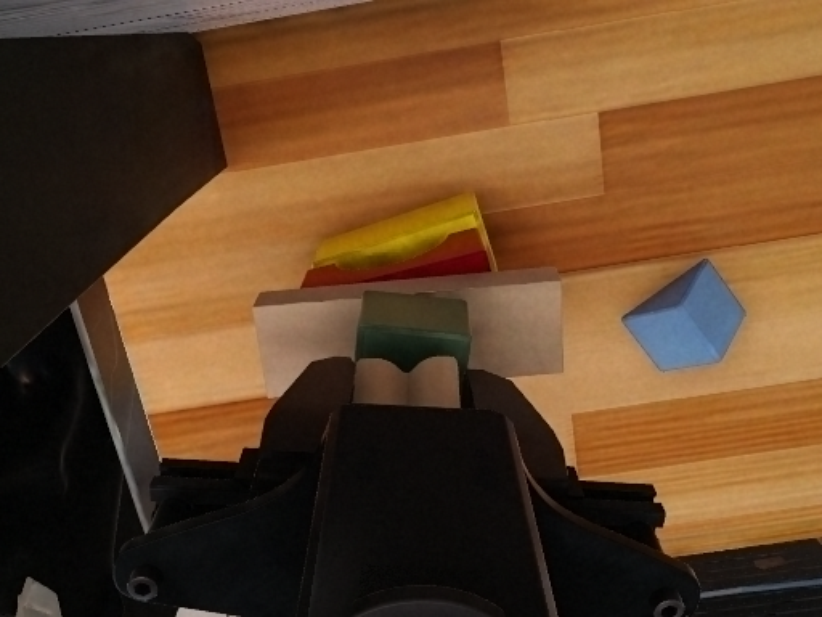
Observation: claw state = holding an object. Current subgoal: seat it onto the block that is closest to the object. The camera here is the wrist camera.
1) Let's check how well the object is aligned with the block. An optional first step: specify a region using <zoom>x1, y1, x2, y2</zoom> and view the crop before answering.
<zoom>280, 250, 540, 510</zoom>
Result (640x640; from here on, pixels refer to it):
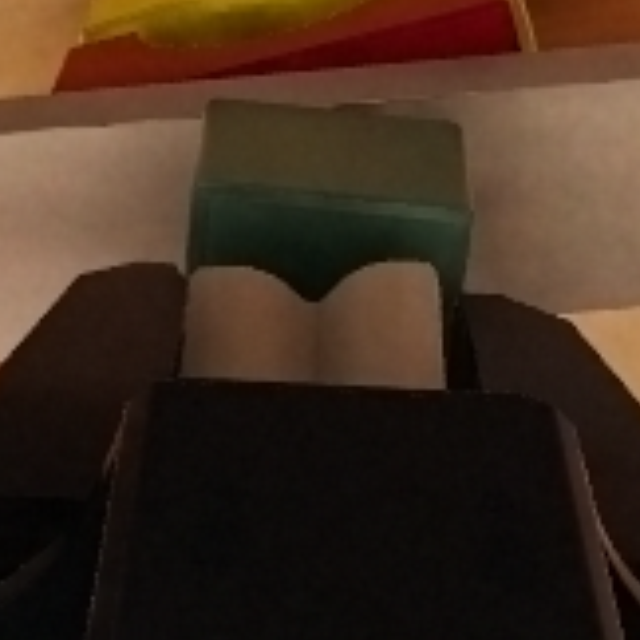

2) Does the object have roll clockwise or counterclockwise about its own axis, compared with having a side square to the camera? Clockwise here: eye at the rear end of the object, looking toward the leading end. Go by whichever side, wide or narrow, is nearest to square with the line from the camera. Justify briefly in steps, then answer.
Across its leading end, its midline runs from (195, 352) to (437, 350)
Square to the camera, that would run from (195, 349) to (437, 354)
So it's rolled about 2° counterclockwise
Answer: Counterclockwise

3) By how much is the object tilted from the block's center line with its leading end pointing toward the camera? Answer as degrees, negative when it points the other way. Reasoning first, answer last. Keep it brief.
If it were straight, the object would be seen about 26° from end-on
It's seen about 43° from end-on
Its rear end leans 43 - 26 = 17° away from the camera, so its leading end points toward the camera
Answer: 17

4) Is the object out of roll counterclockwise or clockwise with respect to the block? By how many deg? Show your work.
Across its leading end, its midline runs from (195, 352) to (437, 350)
Matched to the block, that would run from (195, 340) to (436, 362)
So it's rolled about 8° counterclockwise
Answer: Counterclockwise, 8°
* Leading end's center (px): (316, 351)
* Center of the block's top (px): (317, 326)
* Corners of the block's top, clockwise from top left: (192, 181), (474, 211), (436, 462), (168, 435)
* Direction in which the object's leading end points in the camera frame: [0.01, -0.60, 0.80]
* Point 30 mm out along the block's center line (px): (317, 470)
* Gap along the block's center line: 6.8 mm
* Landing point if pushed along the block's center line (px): (316, 322)
